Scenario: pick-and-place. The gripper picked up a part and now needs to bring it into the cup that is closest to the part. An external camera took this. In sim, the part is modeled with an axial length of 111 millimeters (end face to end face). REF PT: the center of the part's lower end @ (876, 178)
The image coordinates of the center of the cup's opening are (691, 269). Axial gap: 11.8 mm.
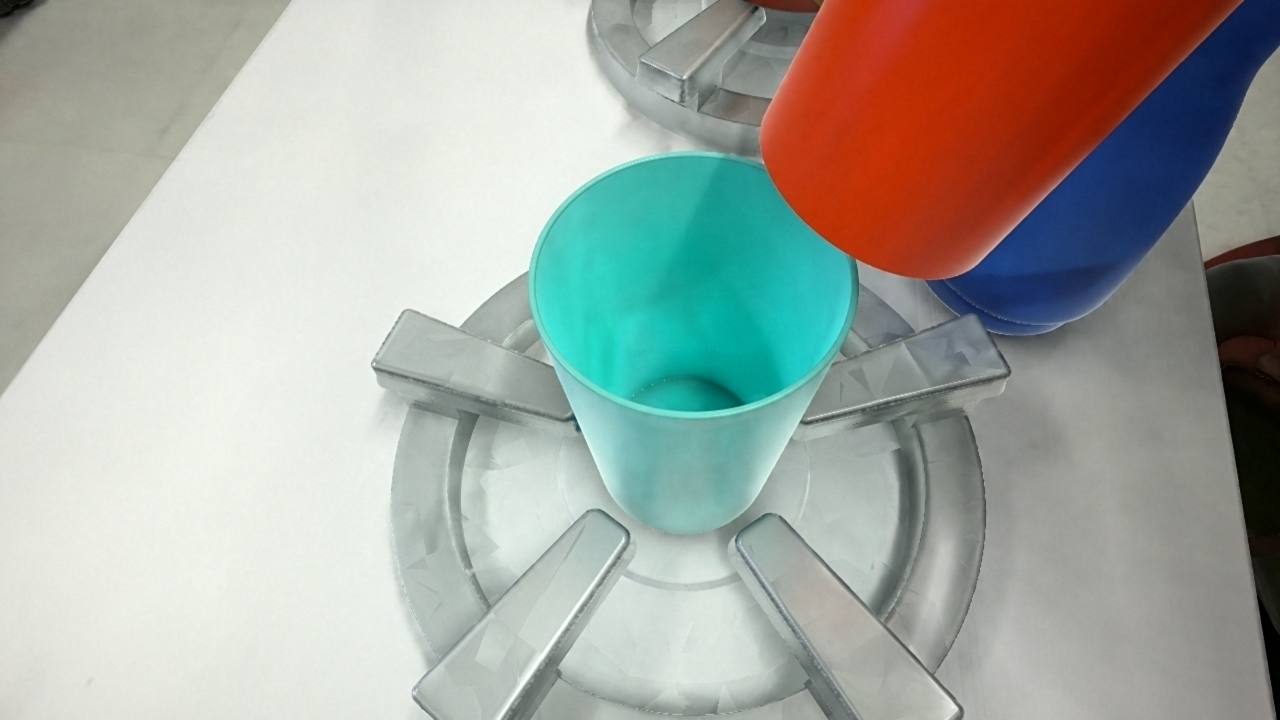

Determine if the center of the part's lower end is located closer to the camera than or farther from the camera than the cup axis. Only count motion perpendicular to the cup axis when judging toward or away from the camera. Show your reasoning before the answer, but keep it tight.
Lower end at (876, 178), cup at (691, 269)
Gap along the axis ≈ 11.8 mm
Pushed straight in, it lands at (857, 234)
Its miss has a component of 62.1 px farther from the camera
Scale that way ≈ 5.42 px/mm
Offset = 62.1 / 5.42 = 11.5 mm
Answer: Farther

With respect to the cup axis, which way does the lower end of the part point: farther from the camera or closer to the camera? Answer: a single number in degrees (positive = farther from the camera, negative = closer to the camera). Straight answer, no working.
-8

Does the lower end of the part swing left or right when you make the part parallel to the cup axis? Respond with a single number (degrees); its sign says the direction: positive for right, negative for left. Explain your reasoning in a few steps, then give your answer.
Lower end at (876, 178)
20 mm back along its center line: (972, 50)
If it were straight, that would be at (919, 50)
The difference has a component of 55.7 px right
At about 9.3 px/mm, that's 55.7 / 9.3 = 6.0 mm
Its top leans asin(6.0 / 20) = 17° that way, so its lower end points left
Answer: 17

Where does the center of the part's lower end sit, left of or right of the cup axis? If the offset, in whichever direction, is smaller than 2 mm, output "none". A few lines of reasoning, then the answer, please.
Lower end at (876, 178), cup at (691, 269)
Gap along the axis ≈ 11.8 mm
Pushed straight in, it lands at (857, 234)
Its miss has a component of 156.0 px right
Scale that way ≈ 6.93 px/mm
Offset = 156.0 / 6.93 = 22.5 mm
Answer: Right

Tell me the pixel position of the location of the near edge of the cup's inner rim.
(655, 408)

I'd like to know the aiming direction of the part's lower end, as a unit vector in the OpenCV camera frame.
[-0.29, 0.53, 0.80]

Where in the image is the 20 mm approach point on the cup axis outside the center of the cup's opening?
(695, 170)

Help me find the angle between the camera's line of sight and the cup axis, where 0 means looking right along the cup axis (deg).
37 degrees

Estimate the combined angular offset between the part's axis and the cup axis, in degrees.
19 degrees
